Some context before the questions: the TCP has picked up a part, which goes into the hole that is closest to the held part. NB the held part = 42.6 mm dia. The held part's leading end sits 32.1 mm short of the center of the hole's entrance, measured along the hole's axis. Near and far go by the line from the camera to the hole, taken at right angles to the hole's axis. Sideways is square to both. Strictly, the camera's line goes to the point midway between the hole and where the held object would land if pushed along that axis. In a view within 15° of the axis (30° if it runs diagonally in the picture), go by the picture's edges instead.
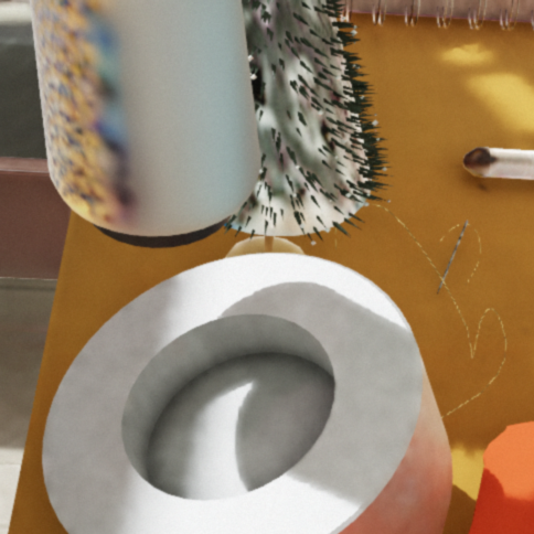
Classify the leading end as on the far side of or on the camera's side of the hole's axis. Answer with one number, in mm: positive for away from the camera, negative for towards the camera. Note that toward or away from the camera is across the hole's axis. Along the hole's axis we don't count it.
+30
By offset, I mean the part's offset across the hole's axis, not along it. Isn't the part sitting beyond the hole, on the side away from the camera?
Yes
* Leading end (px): (160, 200)
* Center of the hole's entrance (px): (226, 402)
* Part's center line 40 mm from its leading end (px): (142, 33)
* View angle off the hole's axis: 39.7 degrees
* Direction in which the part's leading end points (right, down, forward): [-0.03, 0.69, 0.72]
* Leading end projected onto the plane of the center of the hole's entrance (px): (210, 295)
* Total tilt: 16.5 degrees
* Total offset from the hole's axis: 32 mm
